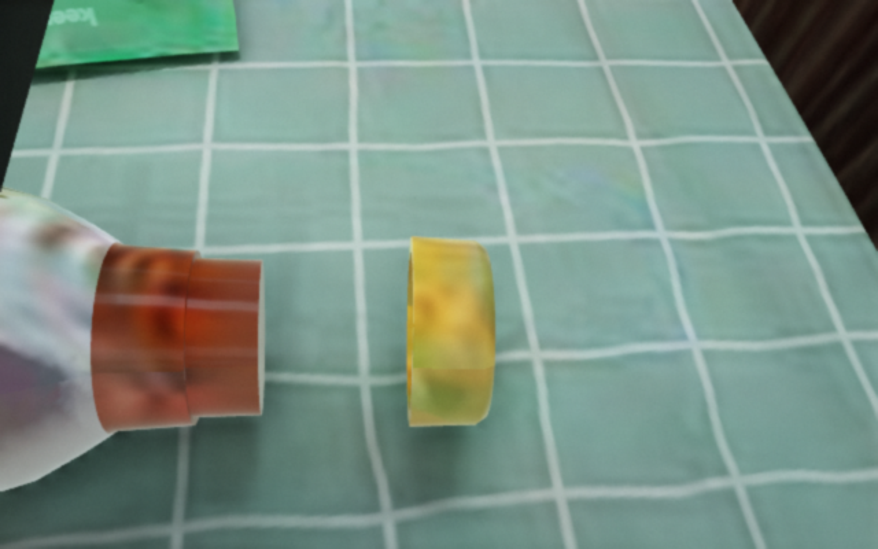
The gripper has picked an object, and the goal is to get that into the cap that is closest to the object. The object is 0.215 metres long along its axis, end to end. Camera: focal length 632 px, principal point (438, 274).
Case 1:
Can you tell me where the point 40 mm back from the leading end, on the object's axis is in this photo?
(66, 339)
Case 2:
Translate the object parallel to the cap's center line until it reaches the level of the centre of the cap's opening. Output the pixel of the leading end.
(409, 337)
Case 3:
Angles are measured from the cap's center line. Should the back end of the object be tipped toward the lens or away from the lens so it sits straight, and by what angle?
Away from the lens, 9°
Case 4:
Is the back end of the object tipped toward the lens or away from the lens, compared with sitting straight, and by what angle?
Toward the lens, 9°
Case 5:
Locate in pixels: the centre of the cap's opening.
(410, 330)
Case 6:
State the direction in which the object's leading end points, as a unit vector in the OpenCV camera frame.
[0.97, 0.01, 0.25]
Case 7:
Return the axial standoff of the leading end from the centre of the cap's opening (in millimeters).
33.1 mm
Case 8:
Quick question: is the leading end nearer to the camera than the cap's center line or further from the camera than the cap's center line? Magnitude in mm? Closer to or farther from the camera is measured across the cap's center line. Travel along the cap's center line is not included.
Can't tell exactly from this view: somewhere between 10.0 mm nearer and 17.0 mm further. I'd look again from closer, or from another side.
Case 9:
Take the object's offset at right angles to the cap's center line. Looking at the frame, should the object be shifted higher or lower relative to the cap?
Higher
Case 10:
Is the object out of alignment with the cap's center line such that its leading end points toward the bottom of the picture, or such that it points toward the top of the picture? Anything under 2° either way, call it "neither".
neither
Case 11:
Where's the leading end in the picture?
(263, 336)
